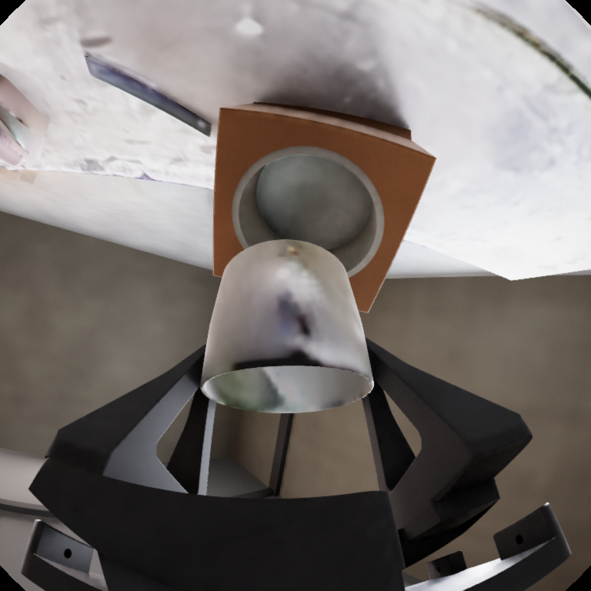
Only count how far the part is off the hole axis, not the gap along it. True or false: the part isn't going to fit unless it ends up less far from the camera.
True
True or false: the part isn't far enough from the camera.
False
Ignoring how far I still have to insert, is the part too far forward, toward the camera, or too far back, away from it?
It's too far back.
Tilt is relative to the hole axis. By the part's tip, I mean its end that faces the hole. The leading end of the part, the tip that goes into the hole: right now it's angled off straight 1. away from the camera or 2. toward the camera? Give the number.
2
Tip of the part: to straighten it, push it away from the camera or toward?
Away
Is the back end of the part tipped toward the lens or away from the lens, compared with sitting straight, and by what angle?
Away from the lens, 10.5°
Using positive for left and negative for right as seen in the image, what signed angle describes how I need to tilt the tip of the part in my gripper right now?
-13.9°
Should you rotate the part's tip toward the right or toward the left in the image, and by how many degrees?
Toward the right, 13.9°
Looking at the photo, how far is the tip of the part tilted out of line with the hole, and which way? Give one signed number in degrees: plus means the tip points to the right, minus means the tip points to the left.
-13.9°
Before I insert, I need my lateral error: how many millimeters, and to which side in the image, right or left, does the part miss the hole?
2 mm, left
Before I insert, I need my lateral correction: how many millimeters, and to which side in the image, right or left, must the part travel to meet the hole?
2 mm, right
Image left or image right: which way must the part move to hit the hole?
Image right
